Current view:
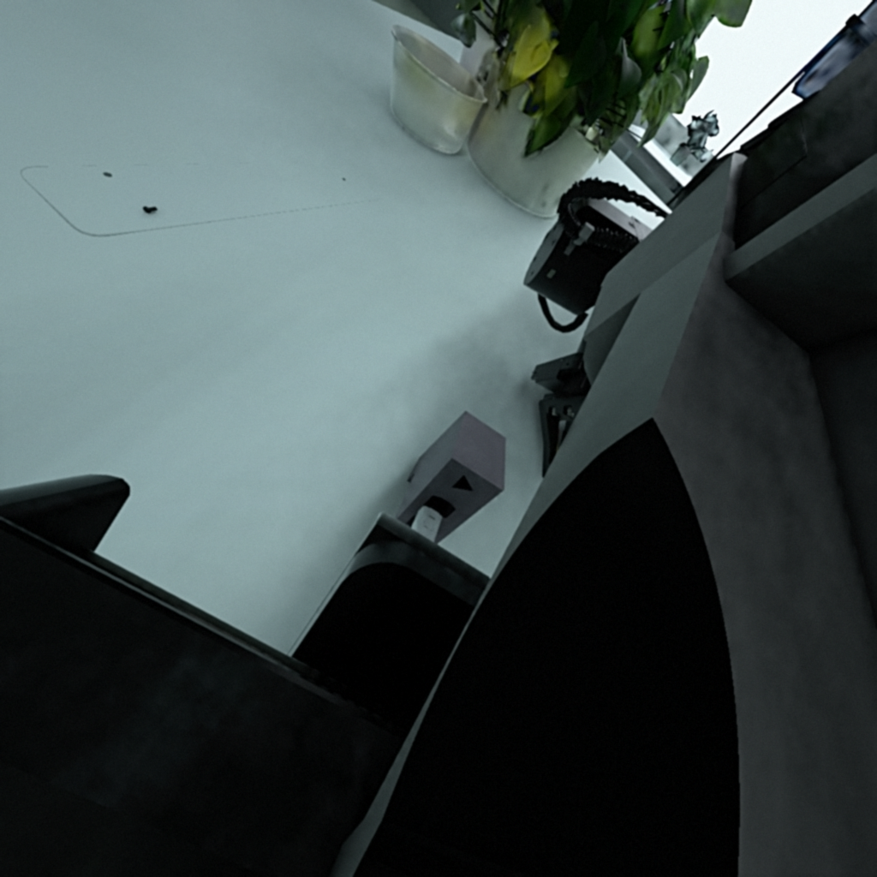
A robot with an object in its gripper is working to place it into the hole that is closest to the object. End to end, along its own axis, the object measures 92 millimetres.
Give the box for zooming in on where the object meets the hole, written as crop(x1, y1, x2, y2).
crop(370, 460, 470, 560)
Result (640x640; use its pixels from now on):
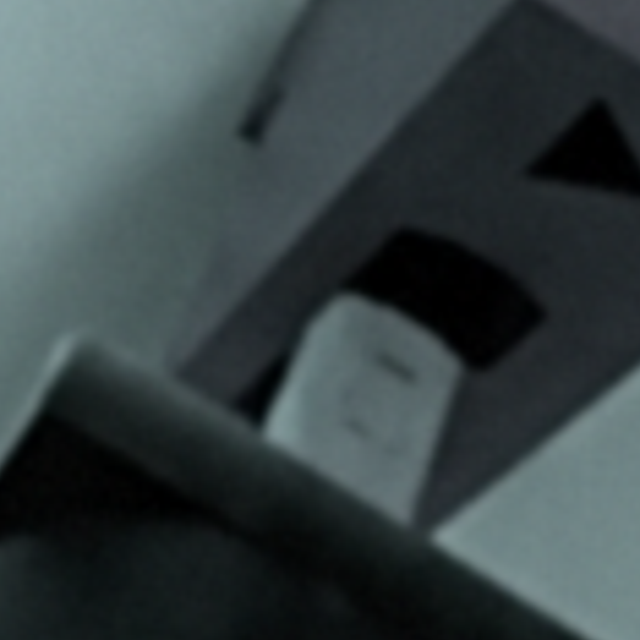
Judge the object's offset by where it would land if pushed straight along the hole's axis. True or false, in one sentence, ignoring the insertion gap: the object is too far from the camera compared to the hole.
True, it is too far from the camera.
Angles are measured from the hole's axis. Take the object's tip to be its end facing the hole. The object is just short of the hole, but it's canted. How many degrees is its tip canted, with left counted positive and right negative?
-3°
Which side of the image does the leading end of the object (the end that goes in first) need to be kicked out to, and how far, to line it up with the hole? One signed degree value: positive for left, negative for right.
3°
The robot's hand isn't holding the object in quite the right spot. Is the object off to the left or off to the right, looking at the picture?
It's off to the left.
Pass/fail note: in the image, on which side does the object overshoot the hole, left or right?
Left
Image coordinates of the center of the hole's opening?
(447,299)
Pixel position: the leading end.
(387,345)
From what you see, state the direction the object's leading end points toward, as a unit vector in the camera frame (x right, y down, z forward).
[0.29, -0.58, 0.76]
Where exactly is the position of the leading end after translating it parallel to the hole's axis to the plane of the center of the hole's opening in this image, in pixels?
(398,309)
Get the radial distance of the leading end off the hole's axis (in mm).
4.4
